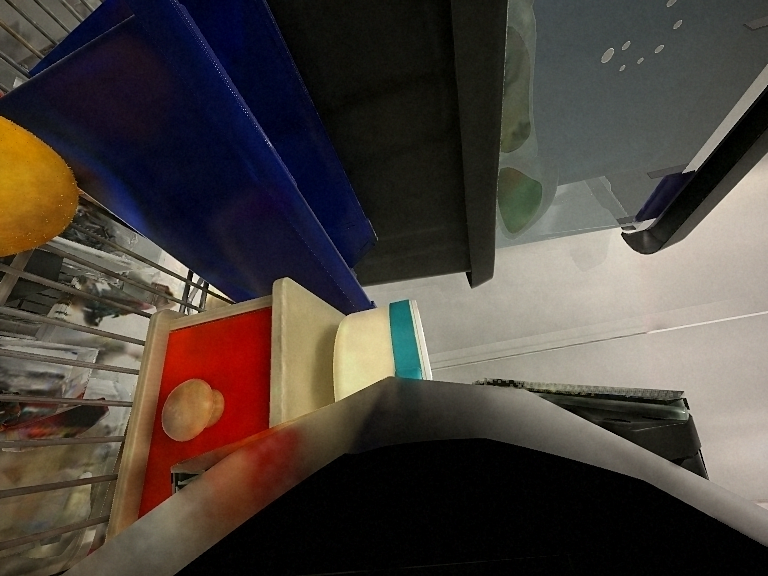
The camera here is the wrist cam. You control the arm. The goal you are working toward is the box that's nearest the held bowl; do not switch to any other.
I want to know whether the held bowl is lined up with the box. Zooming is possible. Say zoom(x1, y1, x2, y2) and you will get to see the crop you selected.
zoom(40, 136, 480, 576)
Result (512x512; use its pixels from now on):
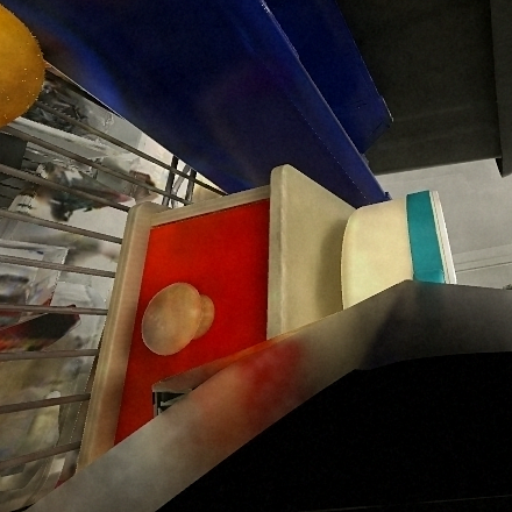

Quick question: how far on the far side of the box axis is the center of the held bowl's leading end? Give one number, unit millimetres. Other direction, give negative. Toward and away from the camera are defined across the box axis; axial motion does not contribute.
-1

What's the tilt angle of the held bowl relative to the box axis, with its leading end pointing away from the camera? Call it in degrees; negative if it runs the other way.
-8

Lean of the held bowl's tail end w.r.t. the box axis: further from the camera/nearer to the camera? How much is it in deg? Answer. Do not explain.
further, 8°

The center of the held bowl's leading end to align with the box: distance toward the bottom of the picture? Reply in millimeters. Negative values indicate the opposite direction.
1

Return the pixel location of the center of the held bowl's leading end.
[365, 296]

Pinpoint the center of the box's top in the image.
[347, 301]

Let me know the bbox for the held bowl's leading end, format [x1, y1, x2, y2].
[339, 214, 382, 394]

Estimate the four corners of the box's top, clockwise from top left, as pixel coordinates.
[282, 158], [373, 220], [393, 403], [279, 508]

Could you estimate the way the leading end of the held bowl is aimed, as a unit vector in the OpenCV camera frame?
[-0.98, 0.18, 0.07]

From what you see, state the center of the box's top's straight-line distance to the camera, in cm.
24.3 cm

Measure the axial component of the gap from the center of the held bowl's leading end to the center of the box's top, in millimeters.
13 mm

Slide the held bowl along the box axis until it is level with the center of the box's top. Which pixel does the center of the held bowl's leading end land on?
[346, 299]

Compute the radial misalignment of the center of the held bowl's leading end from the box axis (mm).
2 mm
